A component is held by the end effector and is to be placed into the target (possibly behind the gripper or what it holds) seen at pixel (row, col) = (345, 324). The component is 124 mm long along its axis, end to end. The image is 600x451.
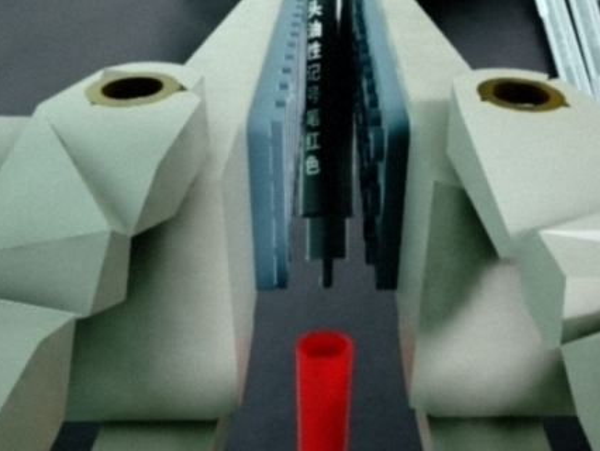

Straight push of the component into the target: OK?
Not yet. Swing the component's rear end 25 degrees towards the camera, pivoting on its leading end. Shift the component 6.0 mm away from the camera. Then guide it straight in.
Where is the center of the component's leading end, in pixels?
(326, 289)
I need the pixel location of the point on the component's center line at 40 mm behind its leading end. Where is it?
(328, 56)
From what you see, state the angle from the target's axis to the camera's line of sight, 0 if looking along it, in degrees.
61 degrees
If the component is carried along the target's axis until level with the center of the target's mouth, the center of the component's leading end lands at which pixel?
(325, 363)
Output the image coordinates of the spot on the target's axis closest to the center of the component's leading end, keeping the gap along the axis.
(325, 274)
